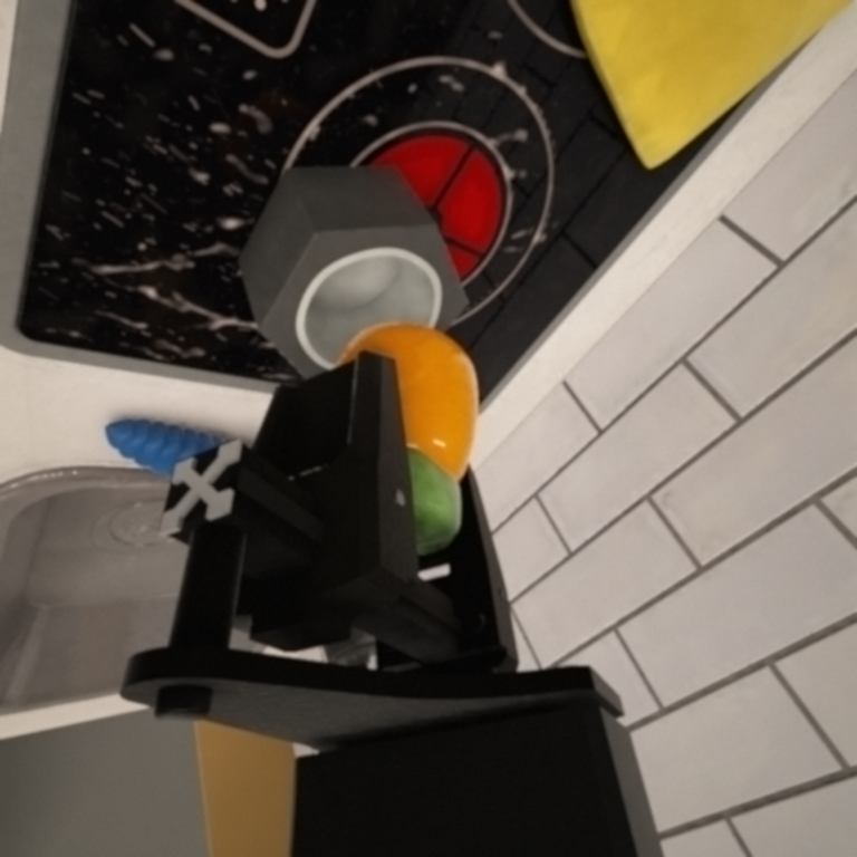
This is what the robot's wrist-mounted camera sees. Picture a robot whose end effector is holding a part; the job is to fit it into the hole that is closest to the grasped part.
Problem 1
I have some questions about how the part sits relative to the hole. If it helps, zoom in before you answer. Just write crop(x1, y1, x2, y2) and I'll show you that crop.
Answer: crop(280, 140, 590, 450)
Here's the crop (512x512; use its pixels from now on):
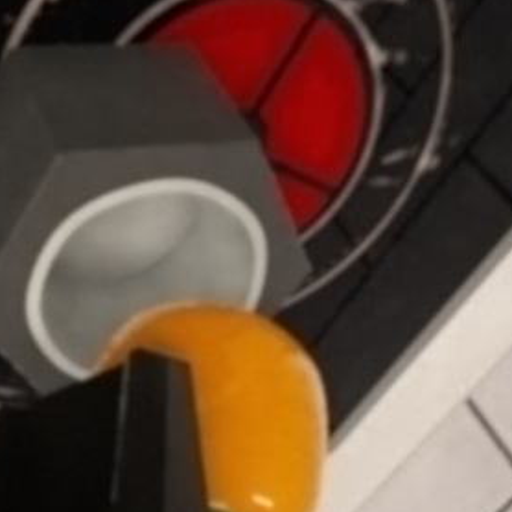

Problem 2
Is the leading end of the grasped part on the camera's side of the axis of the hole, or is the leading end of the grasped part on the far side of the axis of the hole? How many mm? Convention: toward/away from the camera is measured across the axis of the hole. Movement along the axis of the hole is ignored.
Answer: Camera's side, 2.1 mm

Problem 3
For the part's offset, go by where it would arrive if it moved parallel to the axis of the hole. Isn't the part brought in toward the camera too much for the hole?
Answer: Yes

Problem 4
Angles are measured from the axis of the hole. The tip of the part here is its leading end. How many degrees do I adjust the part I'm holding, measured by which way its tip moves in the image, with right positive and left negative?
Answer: -28°

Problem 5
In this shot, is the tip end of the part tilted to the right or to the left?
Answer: It's tilted to the right.
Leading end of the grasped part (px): (212, 362)
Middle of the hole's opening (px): (151, 292)
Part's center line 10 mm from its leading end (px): (203, 413)
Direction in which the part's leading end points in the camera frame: [0.11, -0.85, 0.52]

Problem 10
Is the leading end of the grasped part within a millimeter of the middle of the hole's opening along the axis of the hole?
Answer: No
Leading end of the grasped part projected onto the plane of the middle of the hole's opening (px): (166, 274)
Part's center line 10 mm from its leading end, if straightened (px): (235, 406)
